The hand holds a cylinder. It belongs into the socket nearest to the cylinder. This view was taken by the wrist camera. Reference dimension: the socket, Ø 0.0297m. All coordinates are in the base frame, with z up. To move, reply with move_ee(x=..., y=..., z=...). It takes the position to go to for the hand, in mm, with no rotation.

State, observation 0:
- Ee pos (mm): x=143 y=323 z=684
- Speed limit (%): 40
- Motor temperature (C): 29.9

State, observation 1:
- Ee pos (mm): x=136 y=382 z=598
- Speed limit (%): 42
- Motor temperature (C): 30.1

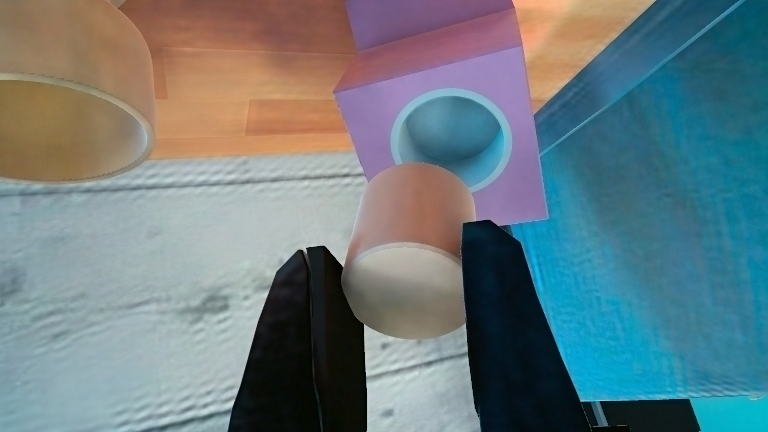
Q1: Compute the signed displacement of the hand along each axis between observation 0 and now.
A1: x=-7 y=59 z=-86
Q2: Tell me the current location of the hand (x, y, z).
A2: x=136 y=382 z=598
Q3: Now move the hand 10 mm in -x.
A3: move_ee(x=126, y=382, z=598)
